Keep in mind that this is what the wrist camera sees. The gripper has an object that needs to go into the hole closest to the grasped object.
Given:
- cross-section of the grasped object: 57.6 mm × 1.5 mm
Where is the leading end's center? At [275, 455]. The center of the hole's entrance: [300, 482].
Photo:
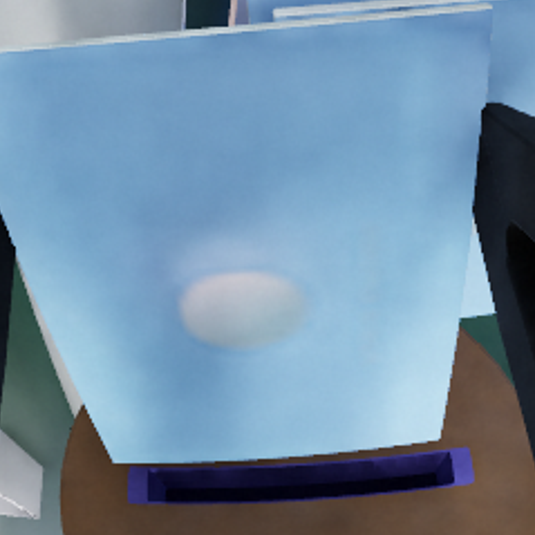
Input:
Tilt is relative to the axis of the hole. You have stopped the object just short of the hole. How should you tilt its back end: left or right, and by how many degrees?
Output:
Right, 2°
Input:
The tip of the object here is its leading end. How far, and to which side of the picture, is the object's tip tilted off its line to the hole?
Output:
2° to the right
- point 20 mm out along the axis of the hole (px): [298, 461]
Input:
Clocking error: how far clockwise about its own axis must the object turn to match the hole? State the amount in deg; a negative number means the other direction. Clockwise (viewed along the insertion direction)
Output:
1
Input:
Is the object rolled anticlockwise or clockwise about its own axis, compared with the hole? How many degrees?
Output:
anticlockwise, 1°
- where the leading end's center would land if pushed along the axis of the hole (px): [281, 484]
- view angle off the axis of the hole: 11°
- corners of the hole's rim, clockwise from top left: [147, 469], [450, 451], [455, 483], [146, 502]
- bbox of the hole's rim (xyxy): [146, 451, 455, 502]
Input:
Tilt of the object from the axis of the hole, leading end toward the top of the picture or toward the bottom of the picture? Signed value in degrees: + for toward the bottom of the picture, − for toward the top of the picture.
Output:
14
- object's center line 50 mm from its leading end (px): [245, 274]
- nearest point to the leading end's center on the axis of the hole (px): [297, 453]
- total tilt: 14°
